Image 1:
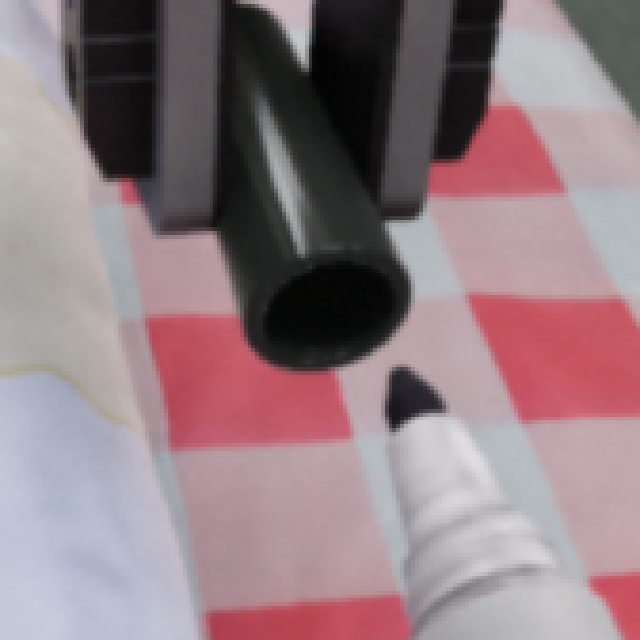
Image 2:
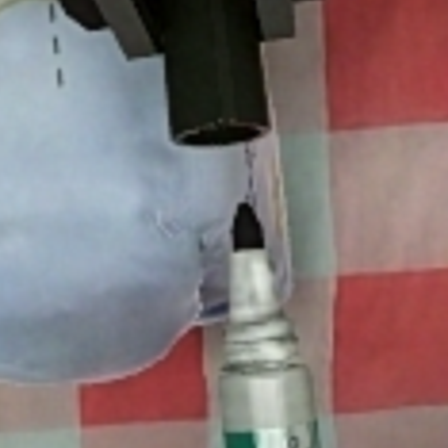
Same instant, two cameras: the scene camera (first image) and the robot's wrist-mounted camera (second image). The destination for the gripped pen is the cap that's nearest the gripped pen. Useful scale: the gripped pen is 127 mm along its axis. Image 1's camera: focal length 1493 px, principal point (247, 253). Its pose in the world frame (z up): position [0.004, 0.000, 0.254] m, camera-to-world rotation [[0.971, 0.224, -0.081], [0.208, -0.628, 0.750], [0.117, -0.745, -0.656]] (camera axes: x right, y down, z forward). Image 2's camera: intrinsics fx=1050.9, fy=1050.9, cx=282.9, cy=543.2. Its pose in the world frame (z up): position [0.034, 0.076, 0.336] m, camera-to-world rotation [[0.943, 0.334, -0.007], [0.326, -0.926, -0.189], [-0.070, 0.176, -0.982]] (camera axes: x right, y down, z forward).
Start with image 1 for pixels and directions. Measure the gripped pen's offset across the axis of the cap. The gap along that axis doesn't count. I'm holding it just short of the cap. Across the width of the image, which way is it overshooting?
To the right.
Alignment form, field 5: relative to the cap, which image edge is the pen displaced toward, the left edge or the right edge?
Right edge
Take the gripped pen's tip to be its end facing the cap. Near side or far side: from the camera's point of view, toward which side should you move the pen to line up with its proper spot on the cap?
Far side
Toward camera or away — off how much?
1.9 mm toward the camera.
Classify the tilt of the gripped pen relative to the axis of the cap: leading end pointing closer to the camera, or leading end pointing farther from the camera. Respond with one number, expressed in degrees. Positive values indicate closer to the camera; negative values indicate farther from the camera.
2
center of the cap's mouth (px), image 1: (329, 313)
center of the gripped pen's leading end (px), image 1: (398, 371)
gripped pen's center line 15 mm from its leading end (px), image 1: (454, 511)
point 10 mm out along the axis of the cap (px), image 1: (359, 391)
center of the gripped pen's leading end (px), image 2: (243, 202)
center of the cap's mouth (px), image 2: (221, 136)
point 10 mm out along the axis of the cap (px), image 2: (228, 200)
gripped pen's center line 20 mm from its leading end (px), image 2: (258, 329)
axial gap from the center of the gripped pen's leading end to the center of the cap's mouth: 11.0 mm
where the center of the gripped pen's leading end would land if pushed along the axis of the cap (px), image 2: (235, 130)
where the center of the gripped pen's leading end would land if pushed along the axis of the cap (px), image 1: (362, 285)
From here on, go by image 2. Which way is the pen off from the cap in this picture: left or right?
right
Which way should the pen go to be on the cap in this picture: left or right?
left
